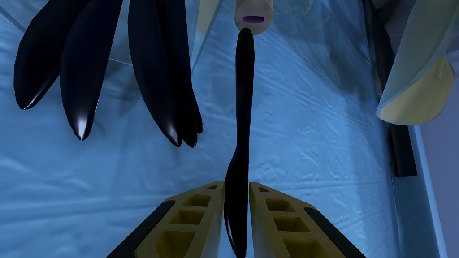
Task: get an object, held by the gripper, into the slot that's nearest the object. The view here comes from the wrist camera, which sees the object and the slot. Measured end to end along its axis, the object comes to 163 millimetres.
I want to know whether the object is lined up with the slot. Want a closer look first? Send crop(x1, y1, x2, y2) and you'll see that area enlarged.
crop(200, 0, 310, 110)
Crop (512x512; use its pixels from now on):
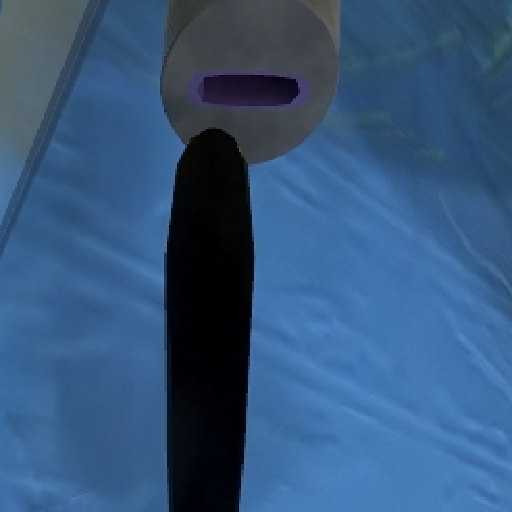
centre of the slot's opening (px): [247, 90]
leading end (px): [213, 134]
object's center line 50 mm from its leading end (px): [197, 446]
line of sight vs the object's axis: 50°
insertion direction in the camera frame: [0.07, -0.98, 0.20]
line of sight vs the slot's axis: 40°
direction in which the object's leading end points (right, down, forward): [0.06, -1.00, 0.05]
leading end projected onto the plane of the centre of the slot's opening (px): [215, 94]
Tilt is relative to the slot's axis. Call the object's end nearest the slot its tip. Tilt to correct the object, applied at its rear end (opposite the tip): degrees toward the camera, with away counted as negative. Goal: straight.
8°
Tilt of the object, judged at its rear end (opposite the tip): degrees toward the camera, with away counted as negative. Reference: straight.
-8°
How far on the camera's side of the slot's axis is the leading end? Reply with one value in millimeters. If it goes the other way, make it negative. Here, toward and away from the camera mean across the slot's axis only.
0
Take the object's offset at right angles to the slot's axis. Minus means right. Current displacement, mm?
5 mm
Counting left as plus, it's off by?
5 mm
